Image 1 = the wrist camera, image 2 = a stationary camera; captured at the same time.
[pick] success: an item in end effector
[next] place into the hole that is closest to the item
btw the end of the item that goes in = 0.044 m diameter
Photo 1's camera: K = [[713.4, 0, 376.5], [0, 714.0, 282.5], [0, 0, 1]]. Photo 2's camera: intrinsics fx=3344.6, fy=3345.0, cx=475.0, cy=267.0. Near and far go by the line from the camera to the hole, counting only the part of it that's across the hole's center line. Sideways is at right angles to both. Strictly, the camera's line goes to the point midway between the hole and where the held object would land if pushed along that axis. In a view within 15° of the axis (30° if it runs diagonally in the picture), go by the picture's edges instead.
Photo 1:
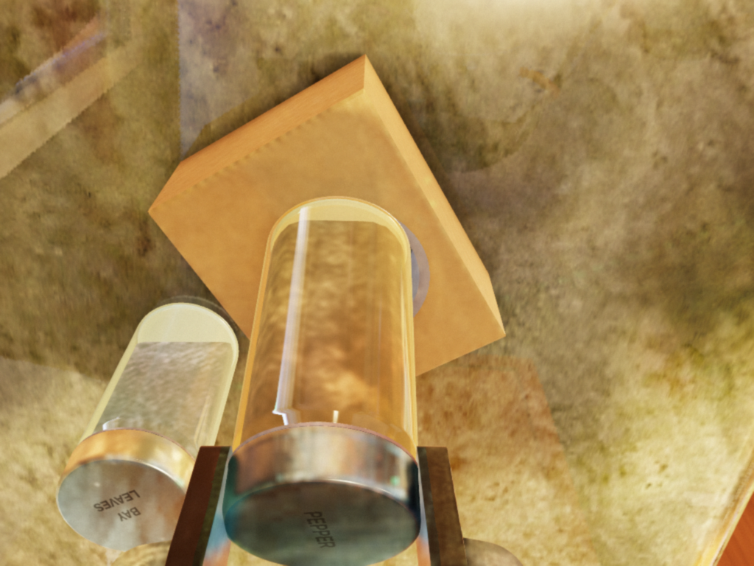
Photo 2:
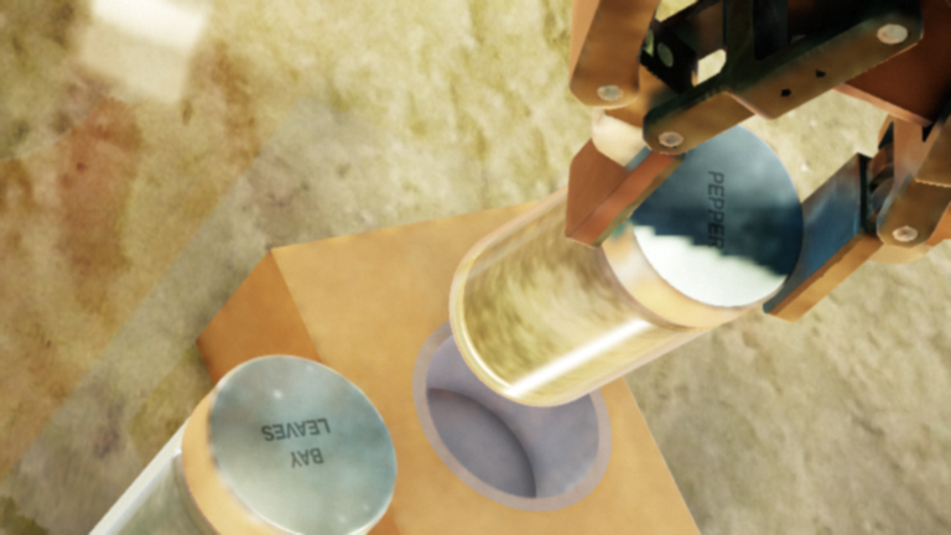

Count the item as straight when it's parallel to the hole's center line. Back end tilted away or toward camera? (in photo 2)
toward

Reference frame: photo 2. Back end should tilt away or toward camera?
away

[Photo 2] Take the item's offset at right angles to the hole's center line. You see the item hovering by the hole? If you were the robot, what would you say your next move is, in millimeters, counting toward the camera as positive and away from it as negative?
+13 mm

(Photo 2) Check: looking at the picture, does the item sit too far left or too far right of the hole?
Too far left

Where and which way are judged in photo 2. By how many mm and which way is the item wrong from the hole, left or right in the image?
13 mm left

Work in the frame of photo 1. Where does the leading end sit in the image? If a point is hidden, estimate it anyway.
(339, 247)

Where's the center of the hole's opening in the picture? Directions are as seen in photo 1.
(350, 278)

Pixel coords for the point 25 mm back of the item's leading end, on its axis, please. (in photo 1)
(335, 306)

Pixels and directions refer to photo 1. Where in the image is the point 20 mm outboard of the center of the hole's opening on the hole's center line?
(348, 310)

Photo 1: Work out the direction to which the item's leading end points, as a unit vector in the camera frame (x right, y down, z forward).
[0.01, -0.71, 0.70]

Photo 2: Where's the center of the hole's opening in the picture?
(513, 410)

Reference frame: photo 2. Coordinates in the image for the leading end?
(528, 319)

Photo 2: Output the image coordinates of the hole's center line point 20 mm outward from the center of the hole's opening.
(553, 370)

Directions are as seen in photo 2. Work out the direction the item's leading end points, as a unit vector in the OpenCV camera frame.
[-0.42, 0.27, 0.87]

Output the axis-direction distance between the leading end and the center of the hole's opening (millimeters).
12 mm

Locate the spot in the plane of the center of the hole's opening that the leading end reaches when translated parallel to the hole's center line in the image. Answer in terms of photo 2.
(505, 343)

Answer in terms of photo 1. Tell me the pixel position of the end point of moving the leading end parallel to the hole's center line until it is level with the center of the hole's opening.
(340, 230)
